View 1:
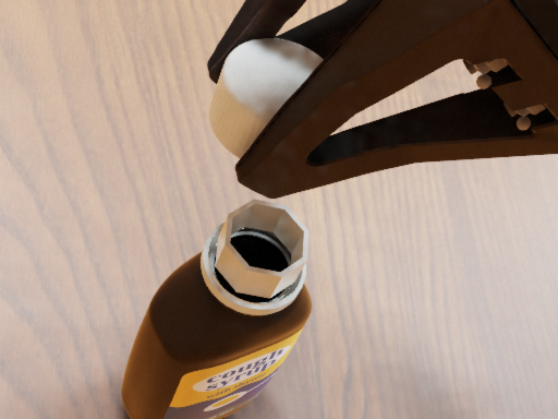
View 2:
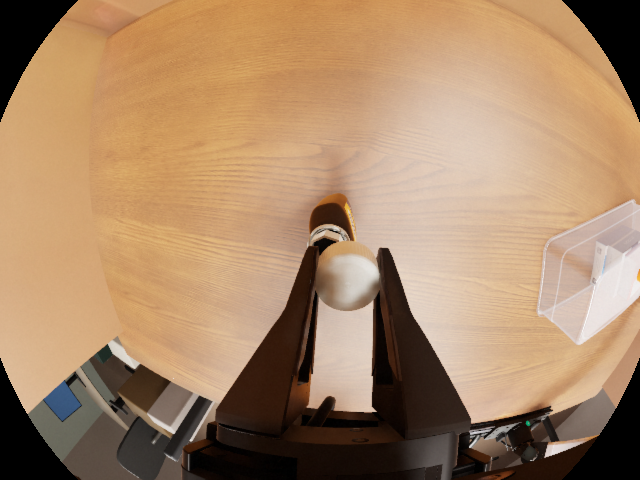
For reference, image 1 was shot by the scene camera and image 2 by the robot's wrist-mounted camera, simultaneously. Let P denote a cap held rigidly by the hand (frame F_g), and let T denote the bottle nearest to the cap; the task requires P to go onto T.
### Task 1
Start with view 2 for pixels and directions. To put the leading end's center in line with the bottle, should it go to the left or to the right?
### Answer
left
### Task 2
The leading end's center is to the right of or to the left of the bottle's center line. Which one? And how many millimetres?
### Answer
13.4 mm right
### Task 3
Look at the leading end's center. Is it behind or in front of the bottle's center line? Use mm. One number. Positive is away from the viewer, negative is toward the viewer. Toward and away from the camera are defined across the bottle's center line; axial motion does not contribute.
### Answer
-8.1
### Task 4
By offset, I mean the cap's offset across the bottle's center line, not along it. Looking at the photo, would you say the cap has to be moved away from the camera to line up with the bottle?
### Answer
Yes
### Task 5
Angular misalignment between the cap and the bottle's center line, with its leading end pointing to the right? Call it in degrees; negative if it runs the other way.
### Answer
-3
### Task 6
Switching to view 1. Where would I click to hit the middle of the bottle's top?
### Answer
(267, 237)
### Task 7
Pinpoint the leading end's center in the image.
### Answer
(267, 122)
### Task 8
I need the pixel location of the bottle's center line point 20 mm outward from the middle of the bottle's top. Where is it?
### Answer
(287, 197)
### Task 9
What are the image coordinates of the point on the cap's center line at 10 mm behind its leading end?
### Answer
(277, 95)
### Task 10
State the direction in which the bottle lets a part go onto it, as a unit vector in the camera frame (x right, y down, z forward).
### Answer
[-0.26, 0.53, 0.81]
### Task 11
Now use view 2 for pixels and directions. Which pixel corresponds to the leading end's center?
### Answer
(347, 269)
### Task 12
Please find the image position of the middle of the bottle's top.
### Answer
(325, 253)
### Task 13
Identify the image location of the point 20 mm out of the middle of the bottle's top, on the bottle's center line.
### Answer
(321, 267)
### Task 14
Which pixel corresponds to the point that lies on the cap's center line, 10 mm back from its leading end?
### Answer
(347, 278)
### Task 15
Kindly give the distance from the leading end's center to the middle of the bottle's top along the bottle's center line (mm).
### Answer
31.8
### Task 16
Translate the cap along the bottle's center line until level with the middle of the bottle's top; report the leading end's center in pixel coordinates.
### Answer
(349, 247)
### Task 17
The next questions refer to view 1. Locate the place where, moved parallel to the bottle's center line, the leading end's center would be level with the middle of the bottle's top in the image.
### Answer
(237, 191)
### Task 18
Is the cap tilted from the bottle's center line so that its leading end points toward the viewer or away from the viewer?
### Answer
toward
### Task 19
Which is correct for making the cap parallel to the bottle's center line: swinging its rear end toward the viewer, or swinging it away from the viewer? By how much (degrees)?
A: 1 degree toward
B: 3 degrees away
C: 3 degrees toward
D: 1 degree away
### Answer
C
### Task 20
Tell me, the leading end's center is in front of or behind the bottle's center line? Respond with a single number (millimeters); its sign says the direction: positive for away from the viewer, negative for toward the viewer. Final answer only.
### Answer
9.5
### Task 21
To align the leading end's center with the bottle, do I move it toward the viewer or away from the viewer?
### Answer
toward
